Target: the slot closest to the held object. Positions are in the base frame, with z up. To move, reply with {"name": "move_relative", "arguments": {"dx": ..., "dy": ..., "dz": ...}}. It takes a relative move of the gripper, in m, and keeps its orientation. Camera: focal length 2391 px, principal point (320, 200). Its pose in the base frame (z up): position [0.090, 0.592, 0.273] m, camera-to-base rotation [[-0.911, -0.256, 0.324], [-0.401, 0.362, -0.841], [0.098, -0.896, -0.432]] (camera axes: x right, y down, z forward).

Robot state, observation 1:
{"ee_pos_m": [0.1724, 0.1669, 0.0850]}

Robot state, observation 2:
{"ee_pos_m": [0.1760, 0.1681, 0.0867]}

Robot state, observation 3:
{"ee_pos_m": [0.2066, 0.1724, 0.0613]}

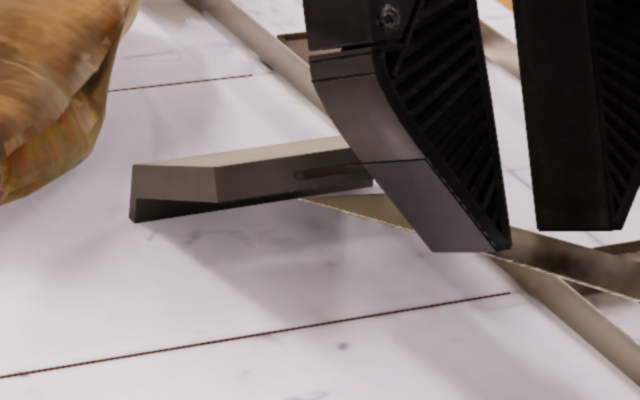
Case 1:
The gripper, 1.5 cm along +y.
{"name": "move_relative", "arguments": {"dx": 0.0000, "dy": 0.0150, "dz": 0.0000}}

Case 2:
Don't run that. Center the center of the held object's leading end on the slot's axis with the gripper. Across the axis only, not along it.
{"name": "move_relative", "arguments": {"dx": -0.0011, "dy": -0.0054, "dz": 0.0054}}

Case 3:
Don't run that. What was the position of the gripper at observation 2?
[0.1760, 0.1681, 0.0867]
